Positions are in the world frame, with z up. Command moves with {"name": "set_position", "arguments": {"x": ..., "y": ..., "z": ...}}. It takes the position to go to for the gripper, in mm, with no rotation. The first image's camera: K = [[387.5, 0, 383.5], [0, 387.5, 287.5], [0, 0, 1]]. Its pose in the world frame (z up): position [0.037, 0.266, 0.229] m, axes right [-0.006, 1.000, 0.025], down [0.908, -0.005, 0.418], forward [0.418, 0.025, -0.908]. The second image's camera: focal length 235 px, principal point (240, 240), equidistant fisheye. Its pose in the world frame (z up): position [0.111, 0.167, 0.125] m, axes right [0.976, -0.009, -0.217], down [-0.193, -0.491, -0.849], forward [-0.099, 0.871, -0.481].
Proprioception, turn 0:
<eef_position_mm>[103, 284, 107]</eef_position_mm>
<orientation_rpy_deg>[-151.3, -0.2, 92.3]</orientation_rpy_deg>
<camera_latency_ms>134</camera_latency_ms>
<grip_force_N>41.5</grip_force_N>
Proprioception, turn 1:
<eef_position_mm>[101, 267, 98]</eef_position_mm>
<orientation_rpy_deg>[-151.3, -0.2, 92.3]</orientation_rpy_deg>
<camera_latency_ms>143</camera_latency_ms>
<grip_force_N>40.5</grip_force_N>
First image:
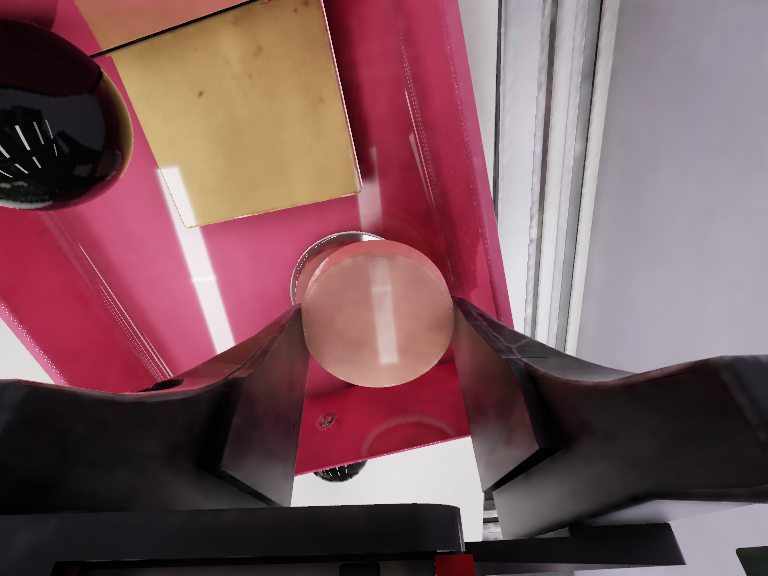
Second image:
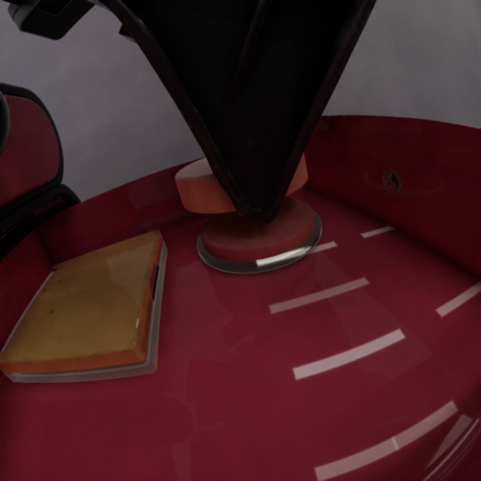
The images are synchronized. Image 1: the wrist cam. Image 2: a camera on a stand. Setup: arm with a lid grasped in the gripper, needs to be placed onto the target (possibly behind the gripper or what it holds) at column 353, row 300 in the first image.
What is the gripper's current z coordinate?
98
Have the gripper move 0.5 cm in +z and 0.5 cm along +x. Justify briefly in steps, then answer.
Now at [101, 267, 98]
Move by [5, 0, 5]
x: 101 + 5 = 106
y: 267 + 0 = 267
z: 98 + 5 = 103
Final answer: {"name": "set_position", "arguments": {"x": 106, "y": 267, "z": 103}}
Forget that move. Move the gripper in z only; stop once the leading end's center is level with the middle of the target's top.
{"name": "set_position", "arguments": {"x": 101, "y": 267, "z": 86}}
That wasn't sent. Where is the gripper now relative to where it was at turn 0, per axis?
[-2, -17, -9]
